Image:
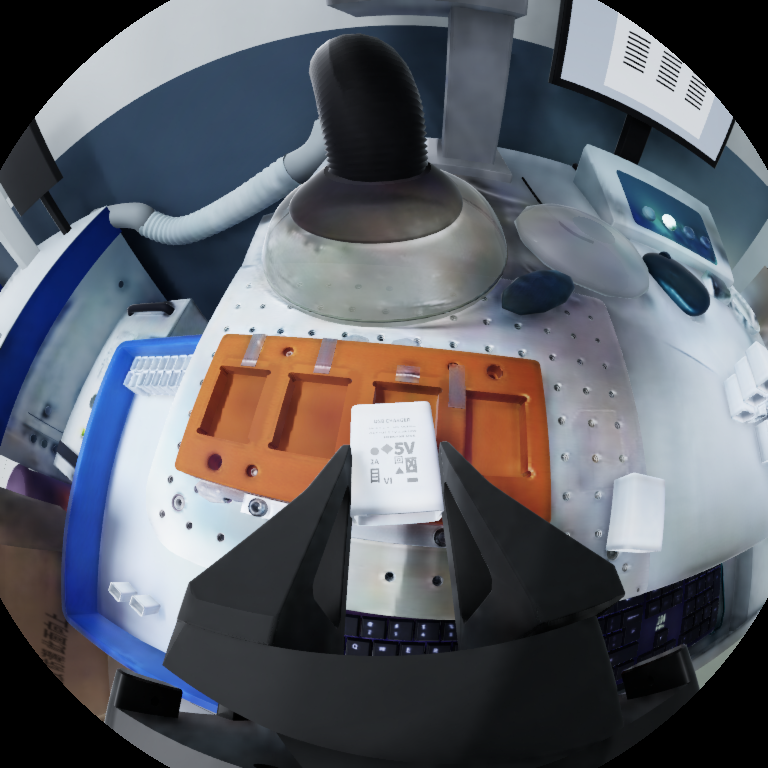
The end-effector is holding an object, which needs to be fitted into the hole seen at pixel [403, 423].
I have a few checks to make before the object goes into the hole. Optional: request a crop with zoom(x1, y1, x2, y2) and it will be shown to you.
zoom(210, 270, 570, 630)
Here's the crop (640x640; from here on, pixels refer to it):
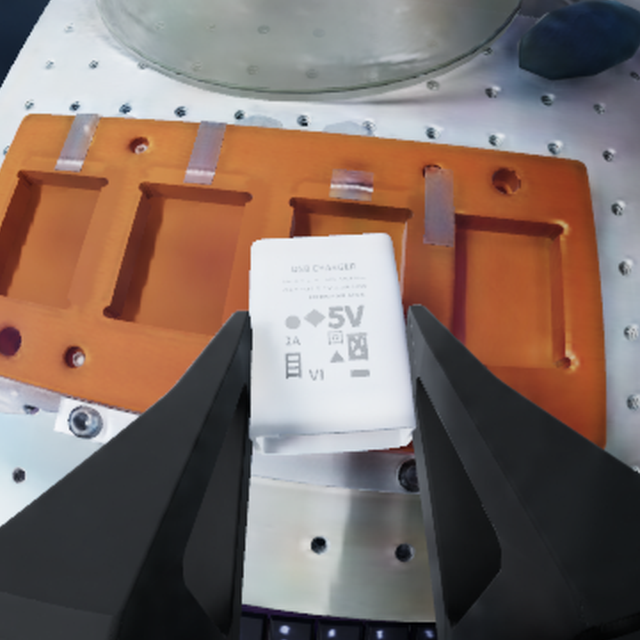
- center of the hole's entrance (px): [343, 273]
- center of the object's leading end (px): [327, 361]
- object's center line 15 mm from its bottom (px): [327, 339]
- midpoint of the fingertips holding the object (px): [329, 331]
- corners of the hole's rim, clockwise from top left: [289, 195], [413, 208], [403, 359], [265, 344]
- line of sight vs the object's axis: 19.0°
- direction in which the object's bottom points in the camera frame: [0.02, 0.59, 0.81]
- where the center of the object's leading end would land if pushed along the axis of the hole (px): [326, 372]
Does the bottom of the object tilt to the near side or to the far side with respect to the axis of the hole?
near side
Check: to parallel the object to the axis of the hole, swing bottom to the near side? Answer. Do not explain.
no
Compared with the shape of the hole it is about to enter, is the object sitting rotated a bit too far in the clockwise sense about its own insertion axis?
No
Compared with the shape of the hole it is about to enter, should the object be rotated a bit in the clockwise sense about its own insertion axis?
Yes
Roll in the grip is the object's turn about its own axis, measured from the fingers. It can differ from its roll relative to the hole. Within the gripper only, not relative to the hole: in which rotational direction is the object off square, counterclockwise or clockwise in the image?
Counterclockwise
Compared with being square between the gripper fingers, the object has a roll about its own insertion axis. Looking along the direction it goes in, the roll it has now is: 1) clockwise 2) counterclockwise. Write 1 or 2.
2
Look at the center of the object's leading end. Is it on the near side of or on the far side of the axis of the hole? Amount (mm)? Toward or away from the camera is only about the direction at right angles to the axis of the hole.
29.2 mm to the near side
